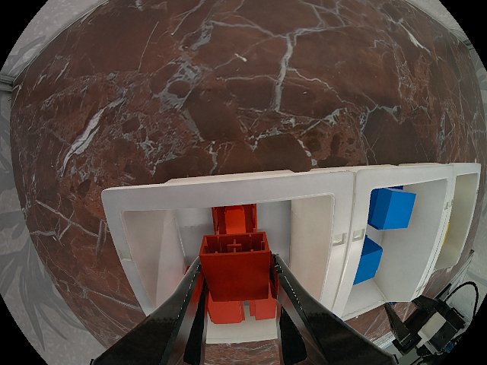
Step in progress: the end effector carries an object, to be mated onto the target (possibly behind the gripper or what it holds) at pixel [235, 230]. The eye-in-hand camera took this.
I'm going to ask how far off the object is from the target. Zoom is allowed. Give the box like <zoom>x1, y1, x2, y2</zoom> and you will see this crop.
<zoom>160, 170, 310, 320</zoom>
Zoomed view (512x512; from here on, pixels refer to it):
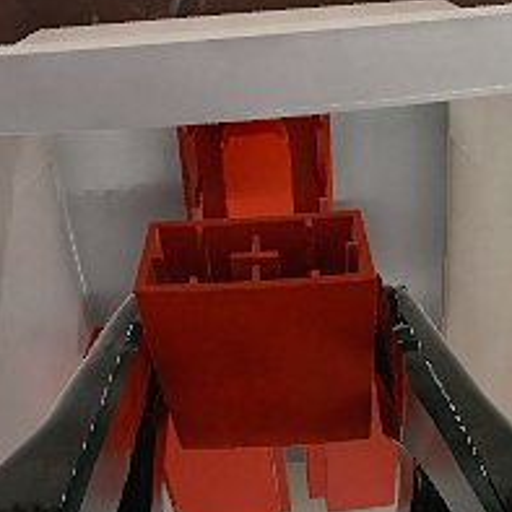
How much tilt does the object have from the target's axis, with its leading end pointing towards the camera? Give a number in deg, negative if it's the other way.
10
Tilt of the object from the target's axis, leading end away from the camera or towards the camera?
towards
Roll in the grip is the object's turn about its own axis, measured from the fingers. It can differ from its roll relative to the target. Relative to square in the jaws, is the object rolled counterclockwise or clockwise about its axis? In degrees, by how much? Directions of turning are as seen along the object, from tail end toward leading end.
2 degrees counterclockwise
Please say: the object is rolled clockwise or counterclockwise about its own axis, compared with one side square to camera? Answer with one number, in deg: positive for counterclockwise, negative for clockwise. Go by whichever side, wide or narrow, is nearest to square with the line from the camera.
4
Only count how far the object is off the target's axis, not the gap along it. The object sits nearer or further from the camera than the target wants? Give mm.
Further, 3 mm.
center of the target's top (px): (259, 205)
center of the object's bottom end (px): (264, 307)
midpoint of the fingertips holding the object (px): (265, 320)
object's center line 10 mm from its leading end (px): (265, 351)
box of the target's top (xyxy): [172, 91, 337, 301]
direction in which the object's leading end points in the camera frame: [-0.04, -0.35, 0.94]
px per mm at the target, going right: 4.7
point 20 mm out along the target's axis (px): (261, 250)
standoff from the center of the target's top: 35 mm
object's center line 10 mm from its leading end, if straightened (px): (266, 343)
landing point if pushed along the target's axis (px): (260, 216)
